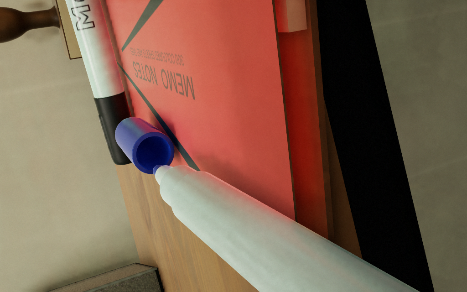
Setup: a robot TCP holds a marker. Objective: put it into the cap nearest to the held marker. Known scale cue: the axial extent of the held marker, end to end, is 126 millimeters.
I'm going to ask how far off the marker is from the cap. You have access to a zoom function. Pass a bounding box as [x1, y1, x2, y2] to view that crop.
[100, 110, 200, 210]
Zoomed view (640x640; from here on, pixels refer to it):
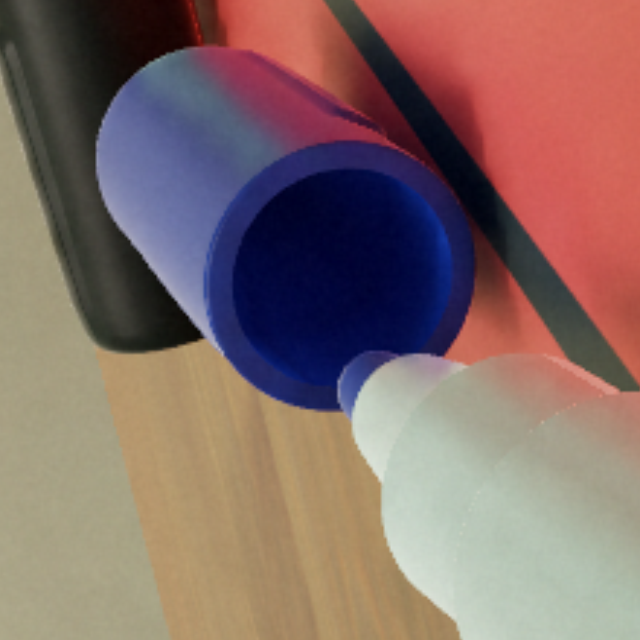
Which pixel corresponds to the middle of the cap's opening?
(343, 278)
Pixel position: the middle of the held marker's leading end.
(368, 383)
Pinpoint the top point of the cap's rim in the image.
(338, 168)
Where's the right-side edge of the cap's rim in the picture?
(452, 266)
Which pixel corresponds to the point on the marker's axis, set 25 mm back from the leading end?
(576, 532)
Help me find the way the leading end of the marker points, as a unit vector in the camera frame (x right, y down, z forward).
[-0.49, -0.20, 0.85]
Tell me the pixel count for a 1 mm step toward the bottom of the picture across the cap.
17.9
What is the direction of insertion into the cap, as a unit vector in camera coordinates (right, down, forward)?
[-0.42, -0.22, 0.88]
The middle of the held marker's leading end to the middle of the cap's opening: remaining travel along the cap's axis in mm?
15.7 mm
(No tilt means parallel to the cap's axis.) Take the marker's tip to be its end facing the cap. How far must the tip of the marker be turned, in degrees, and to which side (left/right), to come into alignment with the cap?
5 degrees, right
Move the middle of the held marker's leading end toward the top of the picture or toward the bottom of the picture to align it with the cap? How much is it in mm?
Up, 1.1 mm
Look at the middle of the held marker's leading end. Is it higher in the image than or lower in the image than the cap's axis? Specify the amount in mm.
Lower, 1.1 mm
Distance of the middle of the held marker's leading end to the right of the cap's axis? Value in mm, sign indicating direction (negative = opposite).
-3.0
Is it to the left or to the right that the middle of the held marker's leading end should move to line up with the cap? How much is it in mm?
Right, 3.0 mm
